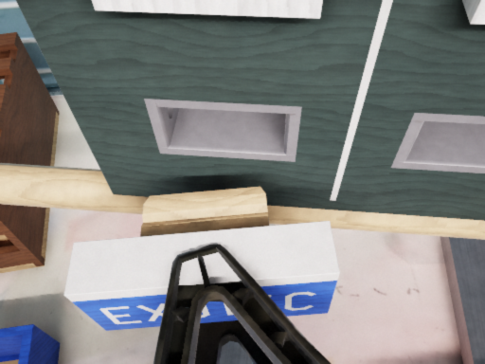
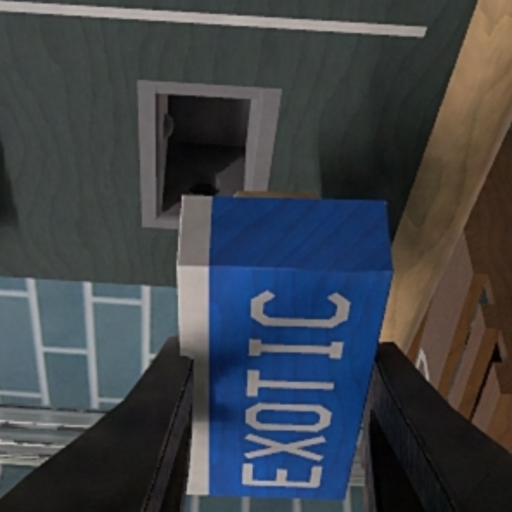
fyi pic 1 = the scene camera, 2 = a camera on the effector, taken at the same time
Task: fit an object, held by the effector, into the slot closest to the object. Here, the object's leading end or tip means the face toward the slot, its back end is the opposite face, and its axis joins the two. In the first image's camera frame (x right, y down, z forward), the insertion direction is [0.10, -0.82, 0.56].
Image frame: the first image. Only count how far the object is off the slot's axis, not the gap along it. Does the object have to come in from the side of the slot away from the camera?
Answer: Yes
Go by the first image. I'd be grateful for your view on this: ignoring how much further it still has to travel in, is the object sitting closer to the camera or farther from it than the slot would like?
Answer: farther
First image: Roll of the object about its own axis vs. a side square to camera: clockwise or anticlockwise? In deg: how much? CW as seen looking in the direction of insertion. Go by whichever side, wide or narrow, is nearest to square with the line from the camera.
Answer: anticlockwise, 7.5°
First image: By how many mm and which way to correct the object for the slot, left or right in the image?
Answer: 1.7 mm right
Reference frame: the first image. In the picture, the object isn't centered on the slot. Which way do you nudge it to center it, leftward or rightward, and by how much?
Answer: Rightward, 1.7 mm
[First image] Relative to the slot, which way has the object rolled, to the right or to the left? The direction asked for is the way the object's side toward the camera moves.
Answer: left
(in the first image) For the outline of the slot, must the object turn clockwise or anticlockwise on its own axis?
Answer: clockwise
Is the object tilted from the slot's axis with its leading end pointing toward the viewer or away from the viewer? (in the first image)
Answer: away
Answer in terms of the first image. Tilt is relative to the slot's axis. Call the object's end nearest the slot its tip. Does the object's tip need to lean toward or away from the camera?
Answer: It needs to lean toward the camera.
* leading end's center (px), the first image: [207, 202]
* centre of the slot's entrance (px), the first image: [224, 132]
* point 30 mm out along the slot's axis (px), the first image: [212, 207]
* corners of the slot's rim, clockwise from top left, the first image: [158, 107], [288, 114], [284, 154], [168, 147]
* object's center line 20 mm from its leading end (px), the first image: [208, 256]
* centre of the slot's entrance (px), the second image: [204, 164]
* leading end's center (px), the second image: [272, 255]
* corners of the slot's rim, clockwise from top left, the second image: [157, 95], [260, 101], [245, 223], [158, 218]
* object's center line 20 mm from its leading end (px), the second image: [273, 331]
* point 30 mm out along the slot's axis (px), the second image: [197, 284]
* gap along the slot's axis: 19.3 mm
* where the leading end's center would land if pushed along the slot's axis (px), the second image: [273, 180]
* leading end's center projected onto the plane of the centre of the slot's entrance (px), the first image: [215, 158]
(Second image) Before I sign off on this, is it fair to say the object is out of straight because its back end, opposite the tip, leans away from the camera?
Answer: No
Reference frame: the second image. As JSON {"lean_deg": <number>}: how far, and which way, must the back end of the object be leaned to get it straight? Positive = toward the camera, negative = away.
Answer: {"lean_deg": -9.0}
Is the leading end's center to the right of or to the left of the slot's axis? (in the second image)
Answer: right
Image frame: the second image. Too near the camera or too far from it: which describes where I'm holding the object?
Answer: Too far from it.
